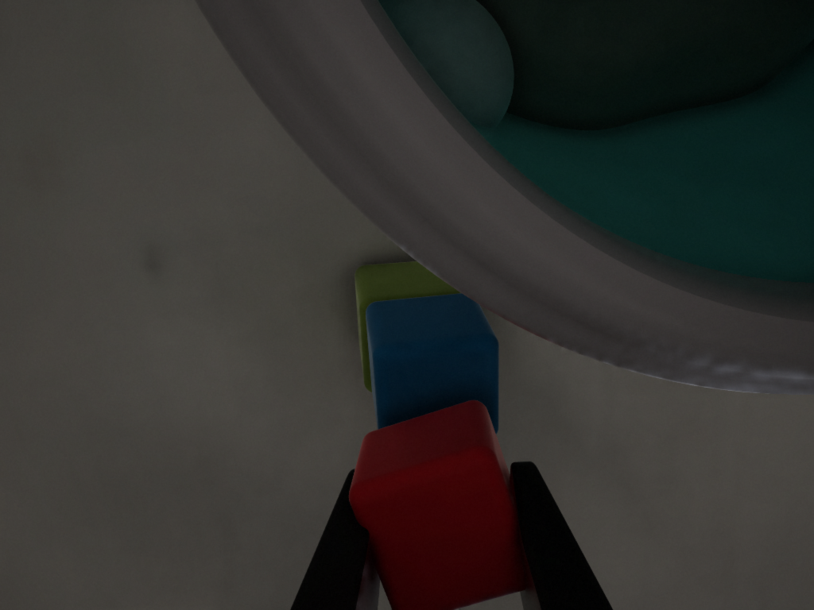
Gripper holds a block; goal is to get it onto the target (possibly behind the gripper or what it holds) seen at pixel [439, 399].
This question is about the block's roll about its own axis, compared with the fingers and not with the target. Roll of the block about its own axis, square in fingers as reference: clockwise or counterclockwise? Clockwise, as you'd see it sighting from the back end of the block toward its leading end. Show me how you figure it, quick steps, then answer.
Across its leading end, its midline runs from (383,490) to (501,454)
Square in the fingers, that would run from (380,475) to (504,469)
So it's rolled about 15° counterclockwise
Answer: Counterclockwise
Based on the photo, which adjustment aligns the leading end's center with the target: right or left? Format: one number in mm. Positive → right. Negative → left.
+3.5
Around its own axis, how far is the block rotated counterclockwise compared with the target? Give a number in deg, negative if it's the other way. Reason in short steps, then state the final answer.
Across its leading end, its midline runs from (383,490) to (501,454)
Matched to the target, that would run from (380,474) to (504,470)
So it's rolled about 16° counterclockwise
Answer: +16
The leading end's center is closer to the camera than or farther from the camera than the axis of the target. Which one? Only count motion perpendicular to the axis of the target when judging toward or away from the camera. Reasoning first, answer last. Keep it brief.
Leading end at (442,472), target at (439,399)
Gap along the axis ≈ 14.0 mm
Pushed straight on, it lands at (431,431)
Its miss has a component of 28.7 px farther from the camera
Scale that way ≈ 3.95 px/mm
Offset = 28.7 / 3.95 = 7.3 mm
Answer: Farther
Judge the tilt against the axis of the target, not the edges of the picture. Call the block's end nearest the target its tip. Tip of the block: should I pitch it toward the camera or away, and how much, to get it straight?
Toward, 14°
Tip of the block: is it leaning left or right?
Right.
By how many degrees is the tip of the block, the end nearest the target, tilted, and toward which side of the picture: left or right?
6° to the right
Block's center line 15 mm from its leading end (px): (442,509)
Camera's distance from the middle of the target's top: 15.1 cm
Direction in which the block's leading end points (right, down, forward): [0.04, -0.21, 0.98]
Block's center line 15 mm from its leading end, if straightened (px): (455,524)
